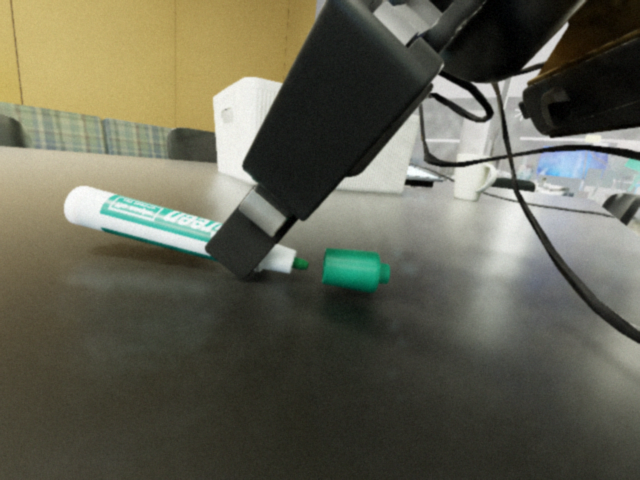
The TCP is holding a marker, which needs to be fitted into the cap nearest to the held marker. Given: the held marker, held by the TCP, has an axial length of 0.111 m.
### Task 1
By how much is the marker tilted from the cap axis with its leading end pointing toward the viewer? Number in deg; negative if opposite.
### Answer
1.5

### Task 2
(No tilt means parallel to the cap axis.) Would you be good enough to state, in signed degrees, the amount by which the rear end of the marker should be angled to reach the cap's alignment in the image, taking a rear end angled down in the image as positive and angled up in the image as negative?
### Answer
+8.8°

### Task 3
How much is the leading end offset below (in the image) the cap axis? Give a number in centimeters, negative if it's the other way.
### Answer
0.11

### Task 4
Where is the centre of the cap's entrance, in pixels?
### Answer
[324, 265]

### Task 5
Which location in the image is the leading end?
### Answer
[308, 266]

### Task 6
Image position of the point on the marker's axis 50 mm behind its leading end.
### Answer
[204, 238]

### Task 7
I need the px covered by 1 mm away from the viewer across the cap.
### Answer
0.1

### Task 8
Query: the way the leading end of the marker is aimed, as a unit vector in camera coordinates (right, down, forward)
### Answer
[0.97, 0.26, -0.02]

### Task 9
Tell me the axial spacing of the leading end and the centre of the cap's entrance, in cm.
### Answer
0.70 cm

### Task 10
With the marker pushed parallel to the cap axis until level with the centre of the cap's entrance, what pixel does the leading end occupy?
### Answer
[323, 267]
